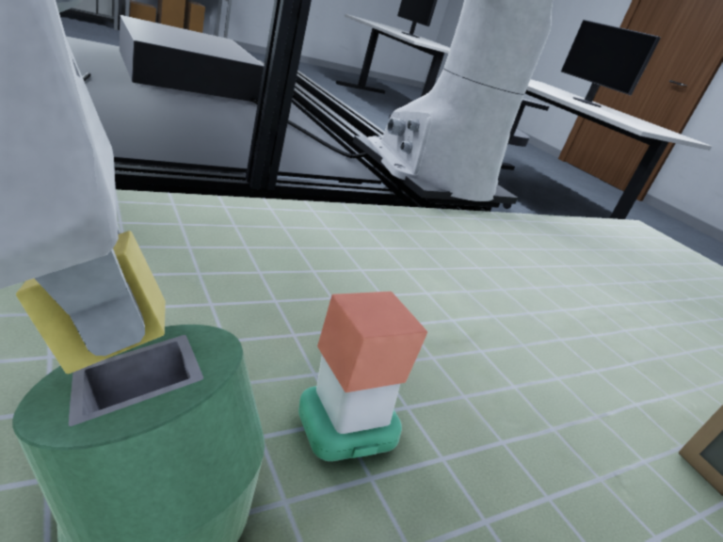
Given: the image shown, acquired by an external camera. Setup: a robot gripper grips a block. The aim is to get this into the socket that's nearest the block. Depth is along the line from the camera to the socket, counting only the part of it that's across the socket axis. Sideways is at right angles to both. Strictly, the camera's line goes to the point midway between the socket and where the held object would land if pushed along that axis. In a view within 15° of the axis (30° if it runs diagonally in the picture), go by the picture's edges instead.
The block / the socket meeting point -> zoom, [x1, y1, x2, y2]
[0, 230, 210, 440]
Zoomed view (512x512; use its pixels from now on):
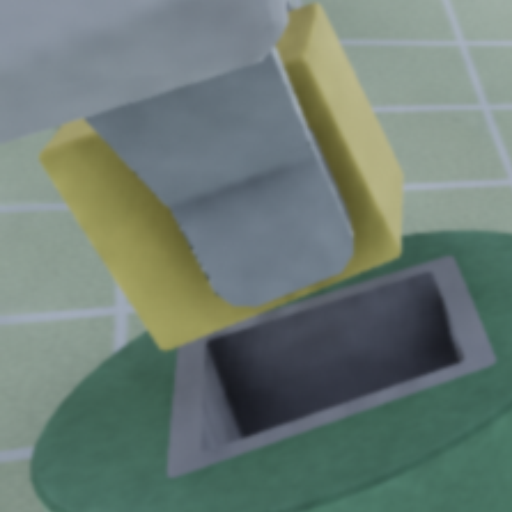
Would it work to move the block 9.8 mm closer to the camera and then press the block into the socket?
No. Swing the block's rear end 9° right, pivoting on its leading end. Twist it 7° counterclockwise, as seen from its rear end. Then make that move, and slide it straight in.
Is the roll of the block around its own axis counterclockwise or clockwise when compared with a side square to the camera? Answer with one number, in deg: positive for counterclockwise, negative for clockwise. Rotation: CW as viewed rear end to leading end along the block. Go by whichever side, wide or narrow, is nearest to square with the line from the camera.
-15
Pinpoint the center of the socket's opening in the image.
(329, 350)
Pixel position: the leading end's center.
(295, 256)
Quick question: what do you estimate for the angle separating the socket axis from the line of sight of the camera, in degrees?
64°
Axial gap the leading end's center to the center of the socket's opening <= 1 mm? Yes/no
no
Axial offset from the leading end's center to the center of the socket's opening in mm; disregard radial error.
12.8 mm
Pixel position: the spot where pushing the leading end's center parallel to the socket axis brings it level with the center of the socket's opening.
(319, 326)
